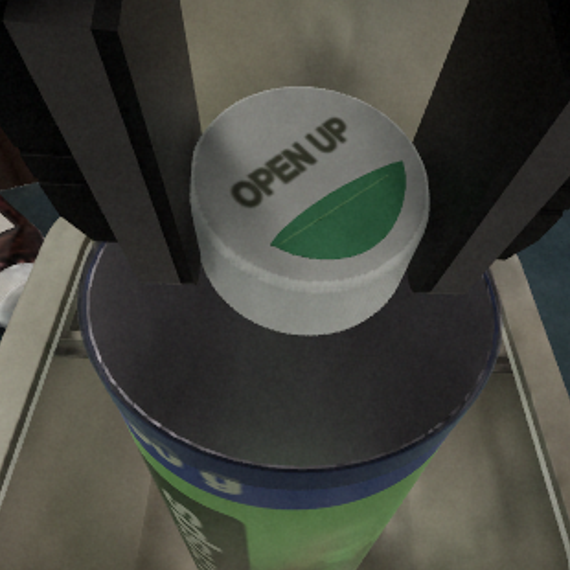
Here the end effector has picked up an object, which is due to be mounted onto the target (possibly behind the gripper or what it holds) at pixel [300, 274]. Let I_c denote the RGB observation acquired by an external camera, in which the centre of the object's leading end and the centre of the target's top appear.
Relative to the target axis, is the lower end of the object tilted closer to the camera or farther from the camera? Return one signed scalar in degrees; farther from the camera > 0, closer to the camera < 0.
16
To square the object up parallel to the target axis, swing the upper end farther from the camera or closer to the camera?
farther
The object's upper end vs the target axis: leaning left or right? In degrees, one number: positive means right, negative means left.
2
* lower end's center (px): [304, 239]
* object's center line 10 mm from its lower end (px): [310, 197]
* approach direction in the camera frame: [-0.11, 0.57, 0.82]
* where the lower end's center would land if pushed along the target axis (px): [301, 275]
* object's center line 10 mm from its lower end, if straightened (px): [309, 182]
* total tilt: 16 deg
